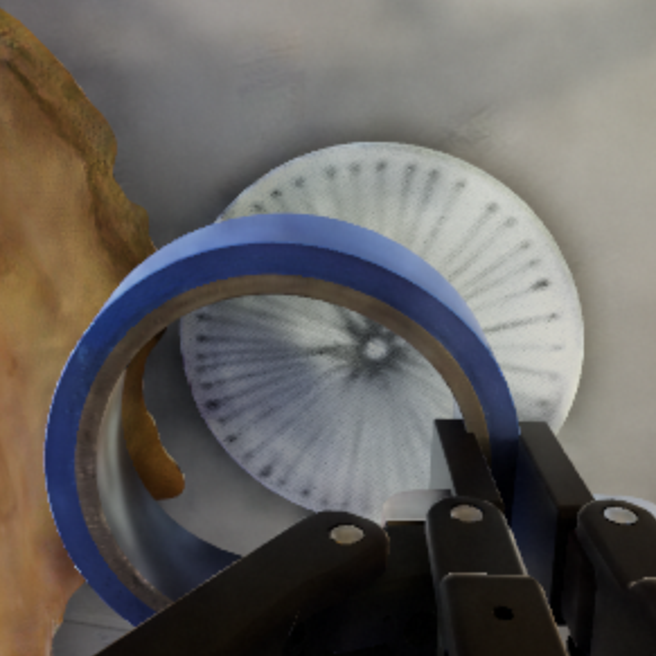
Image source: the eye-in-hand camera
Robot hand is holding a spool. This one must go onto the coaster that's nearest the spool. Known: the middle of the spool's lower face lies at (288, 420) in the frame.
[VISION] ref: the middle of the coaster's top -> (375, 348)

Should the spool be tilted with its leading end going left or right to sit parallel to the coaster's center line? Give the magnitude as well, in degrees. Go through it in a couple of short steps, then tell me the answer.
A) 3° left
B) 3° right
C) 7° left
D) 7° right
Leading end at (288, 420)
20 mm back along its center line: (282, 467)
If it were straight, that would be at (269, 465)
The difference has a component of 12.6 px right
At about 5.02 px/mm, that's 12.6 / 5.02 = 2.5 mm
Its rear end leans asin(2.5 / 20) = 7° that way, so its leading end points left
Final answer: D

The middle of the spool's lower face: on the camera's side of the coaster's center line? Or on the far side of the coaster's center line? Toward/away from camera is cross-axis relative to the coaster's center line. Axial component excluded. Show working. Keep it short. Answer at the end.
Leading end at (288, 420), coaster at (375, 348)
Gap along the axis ≈ 33.4 mm
Pushed straight on, it lands at (312, 363)
Its miss has a component of 33.8 px away from the camera
Scale that way ≈ 3.57 px/mm
Offset = 33.8 / 3.57 = 9.5 mm
Final answer: far side
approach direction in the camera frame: [0.12, -0.28, 0.95]
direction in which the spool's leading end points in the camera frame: [0.00, -0.30, 0.95]
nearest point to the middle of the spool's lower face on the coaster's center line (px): (362, 404)
